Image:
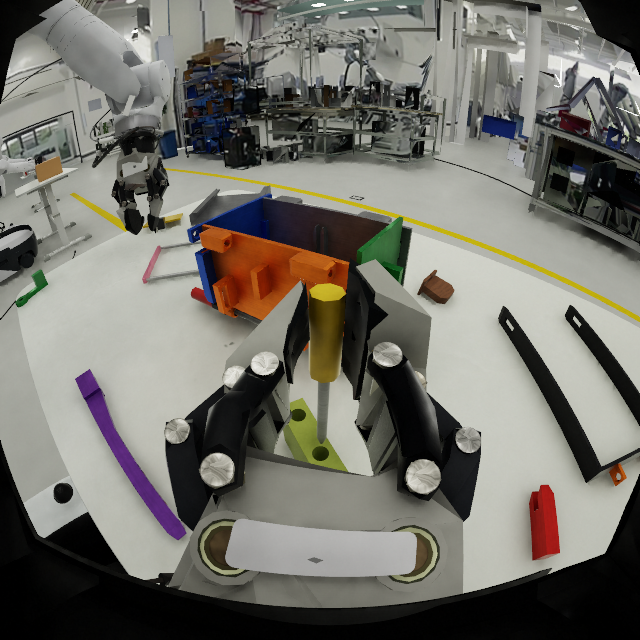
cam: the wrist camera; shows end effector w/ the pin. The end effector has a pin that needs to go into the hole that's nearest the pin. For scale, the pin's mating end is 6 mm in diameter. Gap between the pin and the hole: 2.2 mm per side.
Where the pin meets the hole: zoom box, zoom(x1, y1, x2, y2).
zoom(270, 400, 370, 500)
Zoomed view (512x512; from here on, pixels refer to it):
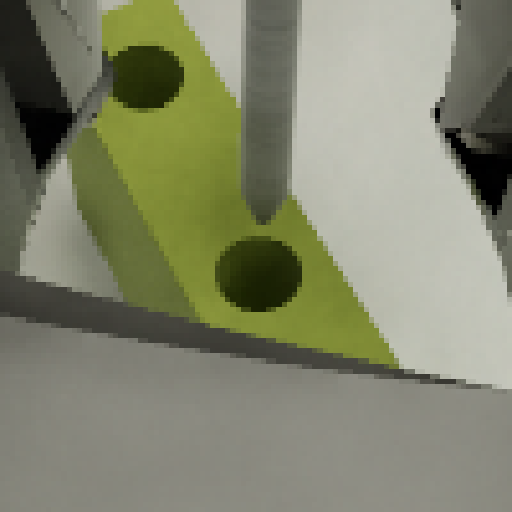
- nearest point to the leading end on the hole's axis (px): (258, 267)
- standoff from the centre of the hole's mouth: 2 mm

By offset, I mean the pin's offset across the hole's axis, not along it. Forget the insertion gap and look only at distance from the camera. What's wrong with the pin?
Too far from the camera.

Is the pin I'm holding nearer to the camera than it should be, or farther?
It's farther than it should be.

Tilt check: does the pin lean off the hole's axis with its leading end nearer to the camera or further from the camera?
nearer
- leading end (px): (263, 219)
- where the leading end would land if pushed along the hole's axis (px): (263, 225)
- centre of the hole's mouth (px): (258, 273)
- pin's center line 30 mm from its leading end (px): (270, 63)
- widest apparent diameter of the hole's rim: 87 px
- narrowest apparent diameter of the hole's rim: 75 px
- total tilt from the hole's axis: 5°
